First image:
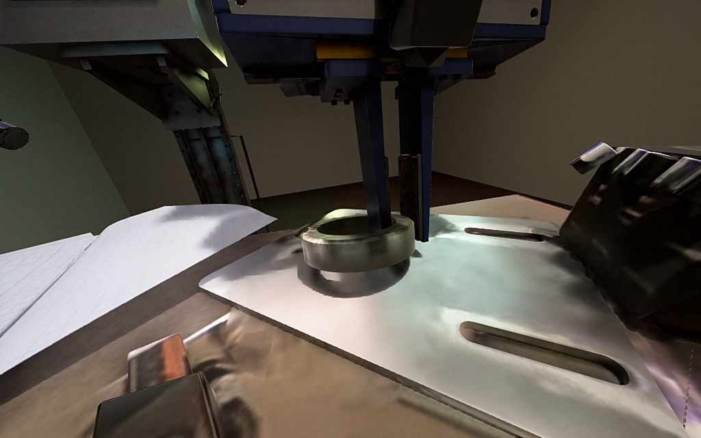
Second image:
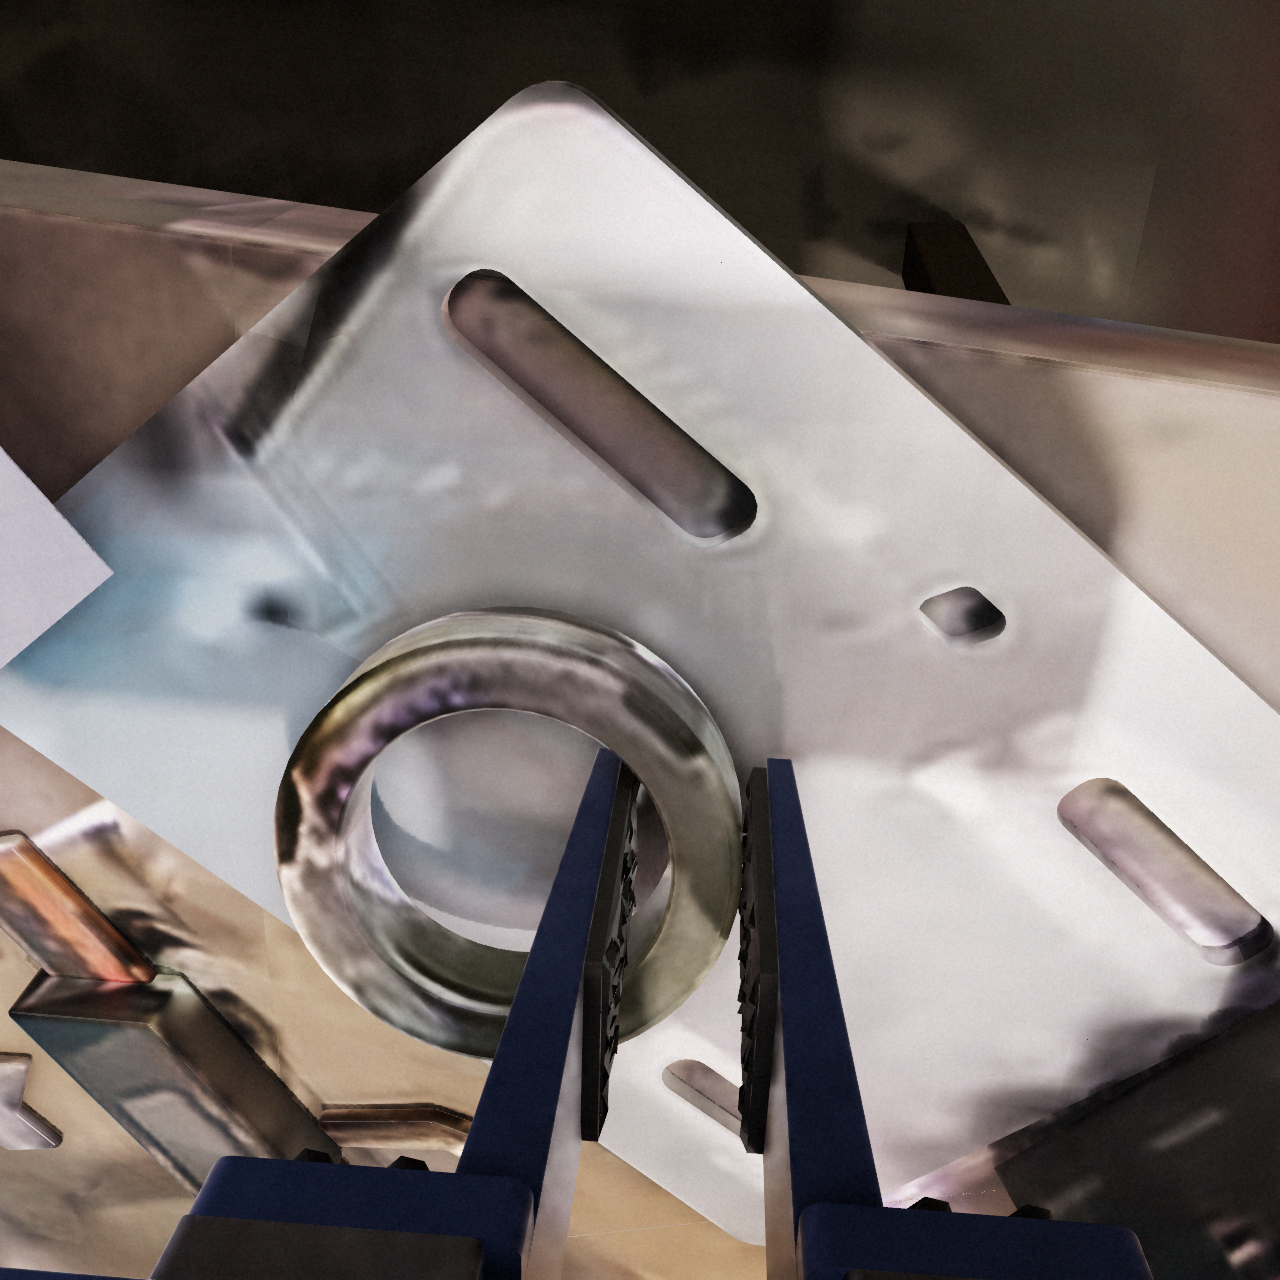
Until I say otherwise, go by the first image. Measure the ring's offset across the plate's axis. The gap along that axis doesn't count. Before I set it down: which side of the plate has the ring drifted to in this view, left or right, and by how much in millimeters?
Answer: Left, 24 millimeters

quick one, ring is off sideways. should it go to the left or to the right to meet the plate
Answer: to the right

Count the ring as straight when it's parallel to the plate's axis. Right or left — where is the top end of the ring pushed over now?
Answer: It is pushed over to the left.

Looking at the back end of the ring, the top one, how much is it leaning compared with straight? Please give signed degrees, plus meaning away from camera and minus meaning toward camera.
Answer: +12°

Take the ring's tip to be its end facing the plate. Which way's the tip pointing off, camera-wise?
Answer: Toward the camera.

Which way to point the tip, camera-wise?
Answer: Away from the camera.

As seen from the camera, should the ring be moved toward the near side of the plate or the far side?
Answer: far

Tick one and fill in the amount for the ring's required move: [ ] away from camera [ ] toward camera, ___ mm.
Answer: Away from camera, 9 mm
